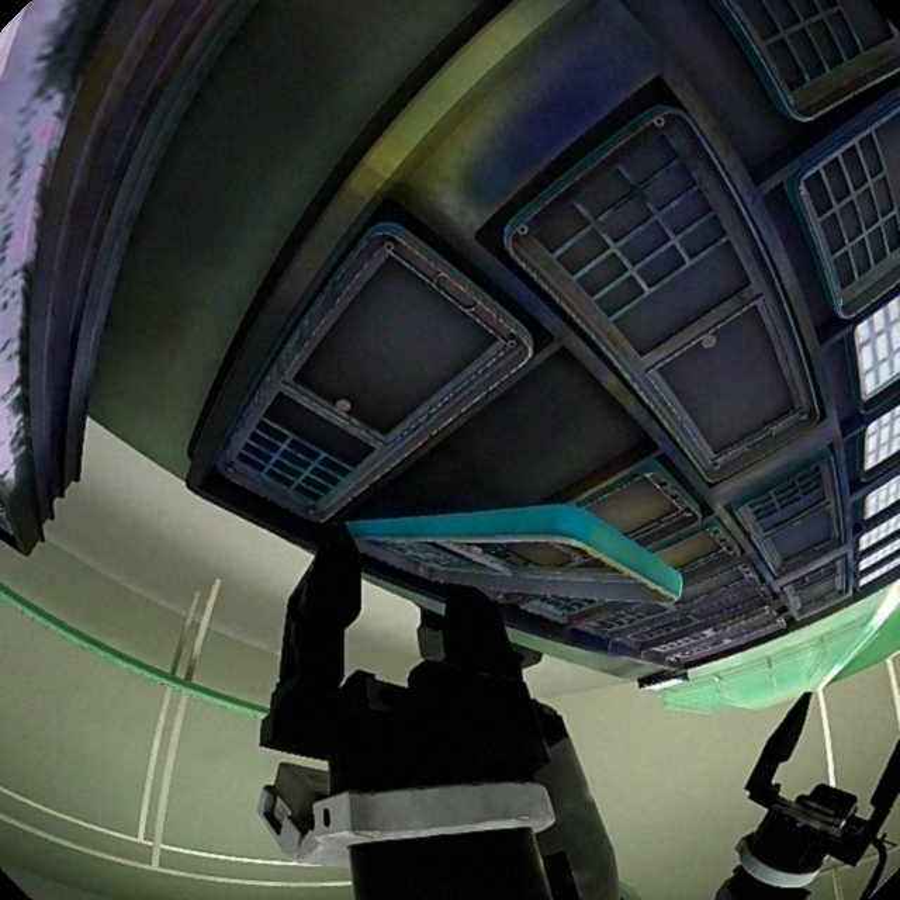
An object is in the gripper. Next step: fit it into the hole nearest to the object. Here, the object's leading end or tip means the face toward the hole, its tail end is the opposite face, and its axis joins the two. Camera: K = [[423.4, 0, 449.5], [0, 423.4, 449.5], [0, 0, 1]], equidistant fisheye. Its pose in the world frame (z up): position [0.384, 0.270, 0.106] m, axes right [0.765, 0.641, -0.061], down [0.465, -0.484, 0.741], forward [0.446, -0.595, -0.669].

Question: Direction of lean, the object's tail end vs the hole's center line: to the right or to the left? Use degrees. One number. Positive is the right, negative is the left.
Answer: -14

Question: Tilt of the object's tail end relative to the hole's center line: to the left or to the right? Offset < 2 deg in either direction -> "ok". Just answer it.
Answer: left
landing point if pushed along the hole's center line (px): [473, 482]

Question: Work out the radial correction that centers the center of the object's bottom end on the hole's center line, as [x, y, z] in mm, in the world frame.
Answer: [7.3, -7.9, 0.0]

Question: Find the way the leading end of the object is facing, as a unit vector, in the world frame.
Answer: [0.00, 0.38, -0.93]
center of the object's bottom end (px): [470, 547]

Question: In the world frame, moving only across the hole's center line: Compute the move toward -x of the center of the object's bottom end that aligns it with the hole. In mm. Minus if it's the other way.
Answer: -7.3

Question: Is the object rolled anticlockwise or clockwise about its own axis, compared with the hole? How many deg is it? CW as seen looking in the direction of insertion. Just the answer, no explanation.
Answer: 0 deg
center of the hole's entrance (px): [473, 499]

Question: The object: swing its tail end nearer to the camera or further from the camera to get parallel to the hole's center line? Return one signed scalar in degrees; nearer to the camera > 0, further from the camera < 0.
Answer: +17

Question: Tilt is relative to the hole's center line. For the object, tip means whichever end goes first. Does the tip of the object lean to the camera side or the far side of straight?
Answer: It leans to the camera side, by 17°.
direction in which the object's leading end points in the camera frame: [0.30, -0.87, 0.40]
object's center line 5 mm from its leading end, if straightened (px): [470, 560]

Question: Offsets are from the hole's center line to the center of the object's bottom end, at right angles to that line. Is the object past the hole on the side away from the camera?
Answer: No

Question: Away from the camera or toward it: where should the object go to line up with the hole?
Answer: Away from it
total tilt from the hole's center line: 22 deg
